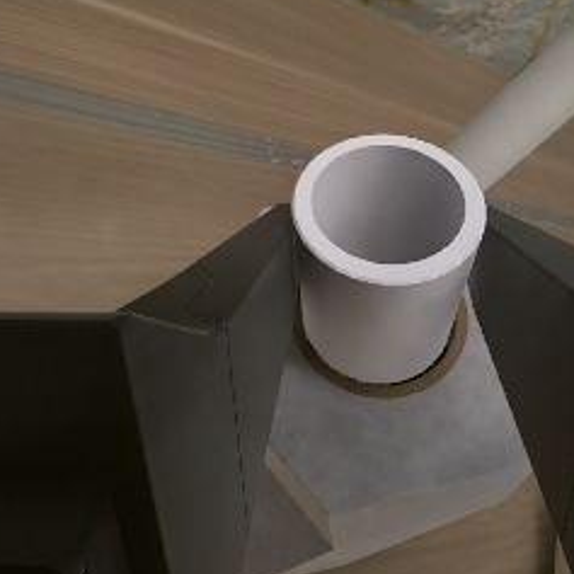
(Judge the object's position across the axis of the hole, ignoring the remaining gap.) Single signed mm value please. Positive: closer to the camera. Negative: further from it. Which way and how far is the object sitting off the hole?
5.7
